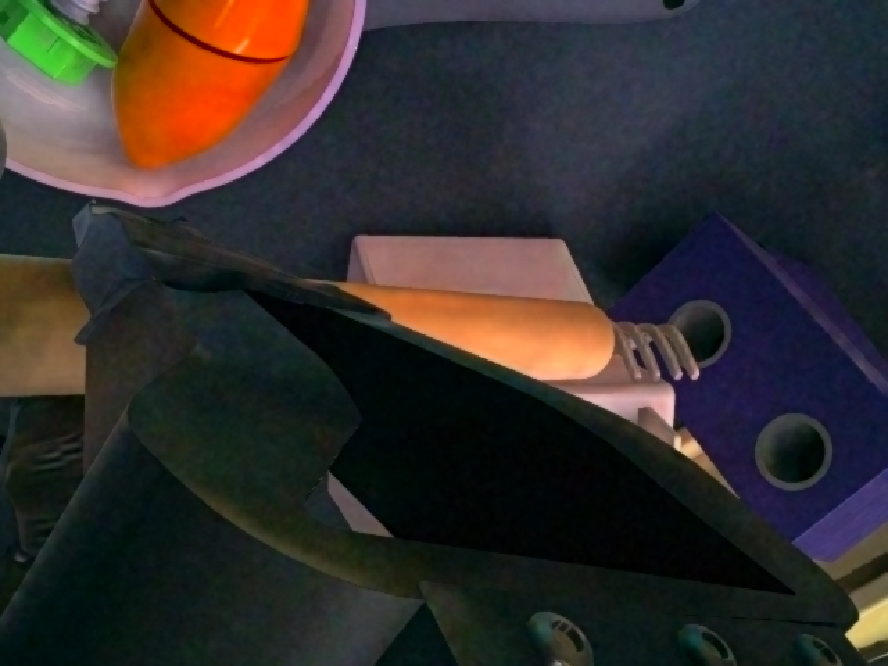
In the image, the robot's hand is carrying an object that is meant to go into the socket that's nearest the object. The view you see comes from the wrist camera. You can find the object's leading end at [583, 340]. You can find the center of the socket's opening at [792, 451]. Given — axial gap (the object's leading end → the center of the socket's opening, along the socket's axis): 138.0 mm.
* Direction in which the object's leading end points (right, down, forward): [0.63, 0.01, 0.78]
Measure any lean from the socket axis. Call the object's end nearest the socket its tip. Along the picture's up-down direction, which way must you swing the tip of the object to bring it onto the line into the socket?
Downward
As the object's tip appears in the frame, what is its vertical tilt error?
Tip tilted up
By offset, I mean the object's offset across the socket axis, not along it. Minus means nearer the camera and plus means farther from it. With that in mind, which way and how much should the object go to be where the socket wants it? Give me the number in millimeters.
+5 mm
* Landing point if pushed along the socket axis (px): [813, 443]
